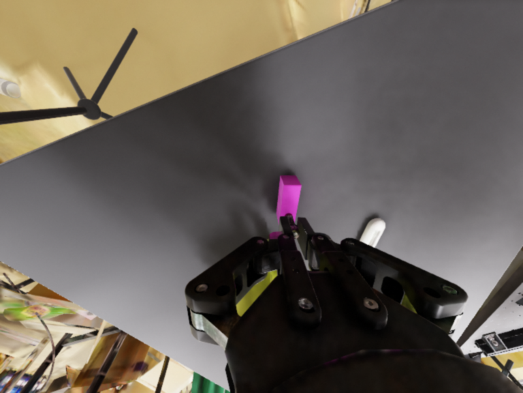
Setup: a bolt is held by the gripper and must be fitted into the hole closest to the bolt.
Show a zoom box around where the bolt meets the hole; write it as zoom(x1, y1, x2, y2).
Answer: zoom(230, 160, 330, 260)
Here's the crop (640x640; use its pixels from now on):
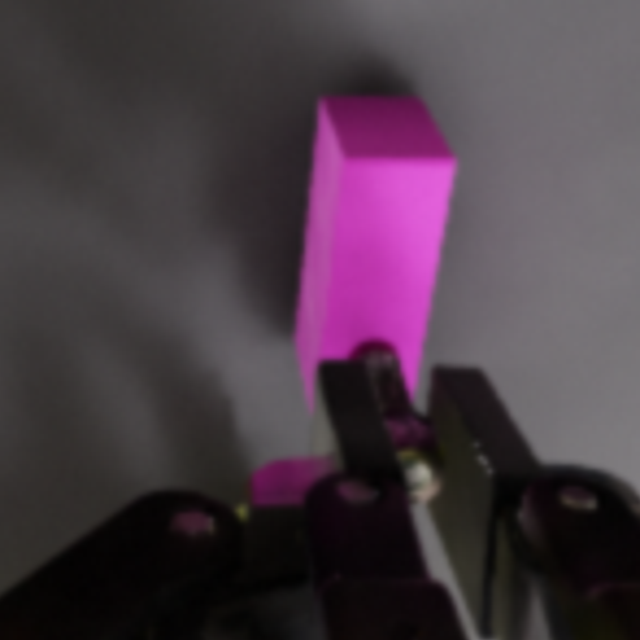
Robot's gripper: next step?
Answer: It's lined up and straight, so push it straight in.
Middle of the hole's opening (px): (373, 360)
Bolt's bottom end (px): (376, 369)
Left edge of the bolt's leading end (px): (352, 375)
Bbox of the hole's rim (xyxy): [346, 339, 399, 381]
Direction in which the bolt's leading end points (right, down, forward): [-0.04, -0.53, 0.85]
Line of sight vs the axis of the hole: 39°
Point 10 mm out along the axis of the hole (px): (385, 400)
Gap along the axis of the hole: 2.2 mm
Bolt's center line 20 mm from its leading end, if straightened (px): (403, 455)
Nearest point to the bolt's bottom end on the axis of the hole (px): (375, 368)
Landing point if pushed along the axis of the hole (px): (373, 360)
